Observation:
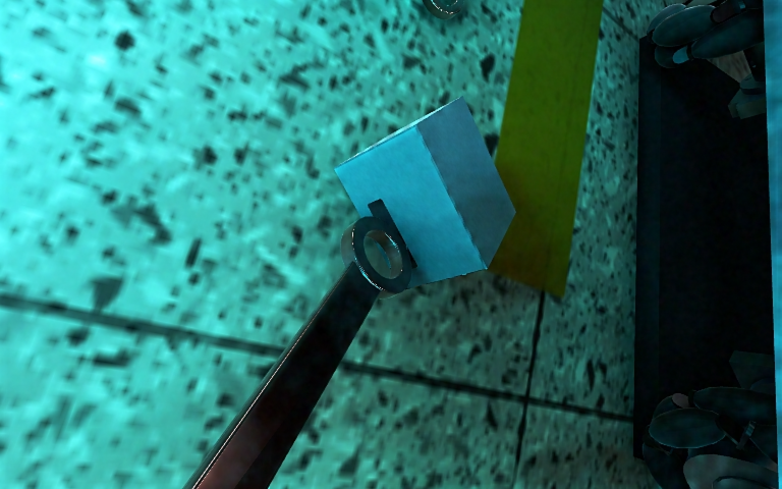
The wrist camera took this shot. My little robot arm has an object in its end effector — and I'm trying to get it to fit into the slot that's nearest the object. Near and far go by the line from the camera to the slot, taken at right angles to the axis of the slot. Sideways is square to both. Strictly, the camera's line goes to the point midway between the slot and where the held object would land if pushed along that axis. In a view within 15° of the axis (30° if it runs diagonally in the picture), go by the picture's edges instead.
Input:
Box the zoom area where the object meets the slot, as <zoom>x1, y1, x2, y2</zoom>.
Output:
<zoom>140, 160, 460, 480</zoom>
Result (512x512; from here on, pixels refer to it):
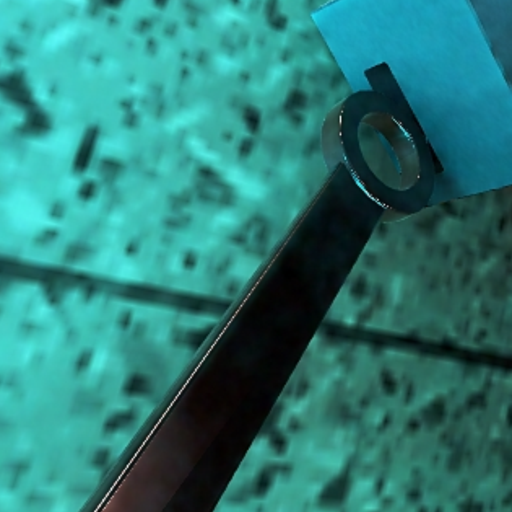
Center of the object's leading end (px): x=402, y=121
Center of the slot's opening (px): x=404, y=121
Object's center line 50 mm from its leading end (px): x=319, y=249
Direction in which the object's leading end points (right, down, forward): [0.33, -0.52, 0.79]
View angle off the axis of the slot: 38°
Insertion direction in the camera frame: [0.43, -0.46, 0.78]
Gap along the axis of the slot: 1.0 mm
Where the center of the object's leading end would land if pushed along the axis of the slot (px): x=404, y=120
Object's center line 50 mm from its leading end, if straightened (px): x=294, y=232
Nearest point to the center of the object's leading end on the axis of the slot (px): x=402, y=123
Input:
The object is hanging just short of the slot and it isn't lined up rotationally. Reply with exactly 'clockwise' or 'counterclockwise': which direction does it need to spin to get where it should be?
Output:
clockwise
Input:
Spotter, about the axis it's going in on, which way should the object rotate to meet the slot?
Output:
Clockwise
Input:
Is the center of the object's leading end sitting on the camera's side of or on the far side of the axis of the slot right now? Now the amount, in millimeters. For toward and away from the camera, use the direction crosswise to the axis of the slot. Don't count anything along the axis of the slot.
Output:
Camera's side, 0.3 mm
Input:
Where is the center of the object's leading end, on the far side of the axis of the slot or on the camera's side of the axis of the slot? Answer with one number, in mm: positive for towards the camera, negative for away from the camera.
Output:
0.3
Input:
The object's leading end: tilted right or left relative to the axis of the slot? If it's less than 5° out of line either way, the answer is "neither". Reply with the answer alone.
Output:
Left
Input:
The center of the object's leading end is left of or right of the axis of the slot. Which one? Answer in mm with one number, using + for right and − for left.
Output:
-0.3
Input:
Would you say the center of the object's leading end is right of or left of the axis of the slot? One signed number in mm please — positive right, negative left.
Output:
-0.3
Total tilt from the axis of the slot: 7°
